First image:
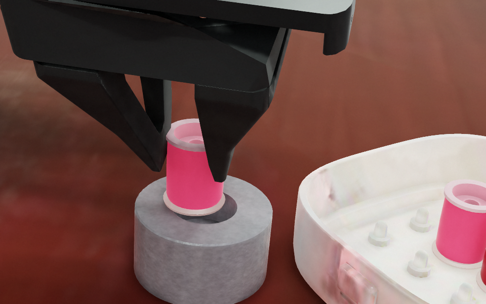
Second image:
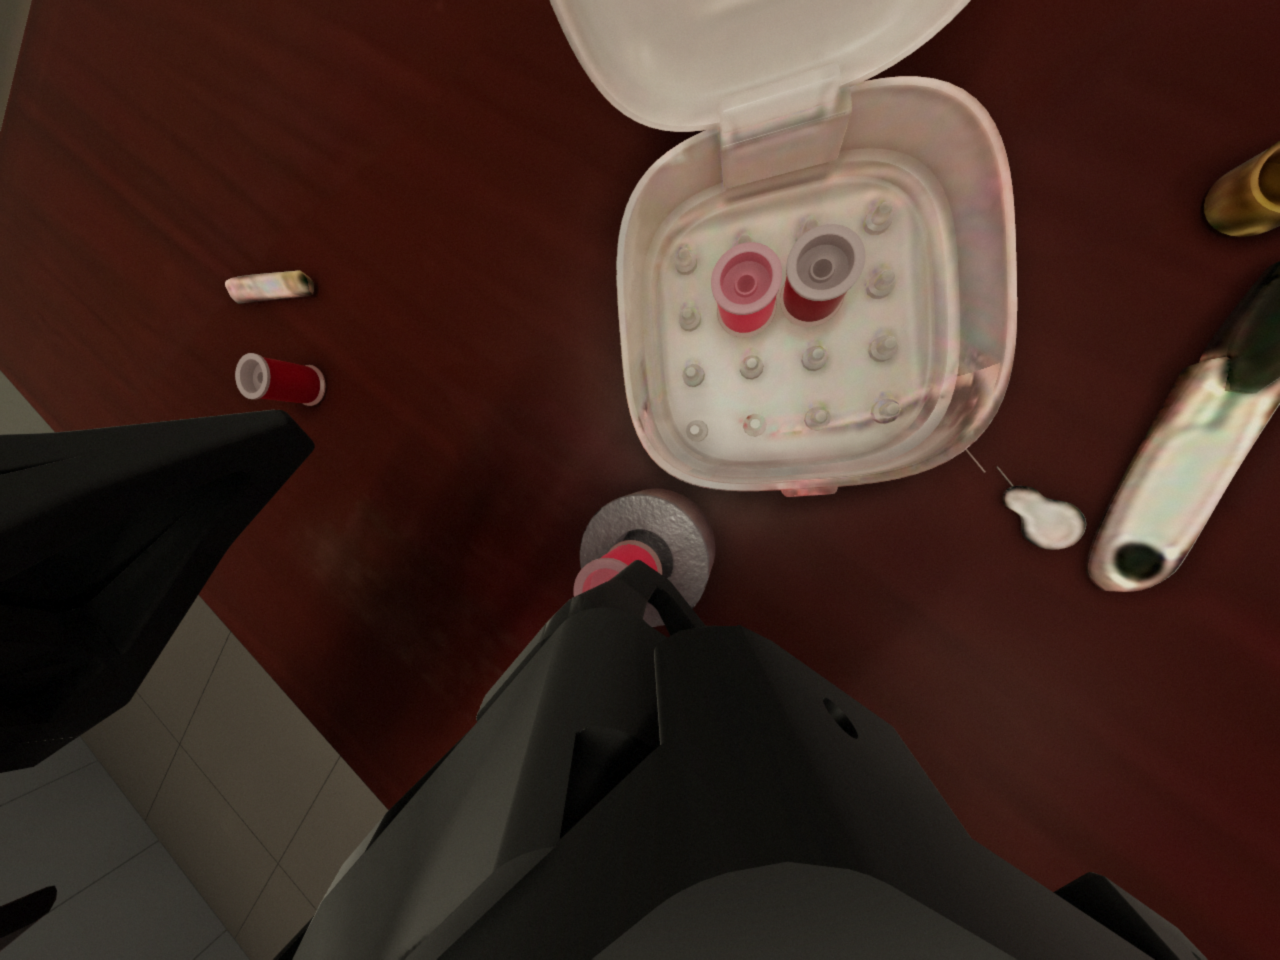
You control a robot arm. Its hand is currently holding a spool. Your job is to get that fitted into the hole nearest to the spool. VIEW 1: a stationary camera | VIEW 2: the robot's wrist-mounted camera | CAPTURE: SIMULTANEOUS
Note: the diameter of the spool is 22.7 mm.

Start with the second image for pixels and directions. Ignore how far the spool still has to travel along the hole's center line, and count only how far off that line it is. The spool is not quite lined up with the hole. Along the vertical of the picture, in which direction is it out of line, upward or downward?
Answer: Downward
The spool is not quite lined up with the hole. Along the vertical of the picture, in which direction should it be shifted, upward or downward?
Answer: Upward
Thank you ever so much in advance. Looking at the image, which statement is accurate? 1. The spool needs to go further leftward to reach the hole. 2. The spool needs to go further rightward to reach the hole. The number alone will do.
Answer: 2
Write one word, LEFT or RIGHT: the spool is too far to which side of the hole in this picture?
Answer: LEFT
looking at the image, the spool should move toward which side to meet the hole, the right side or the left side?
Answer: the right side
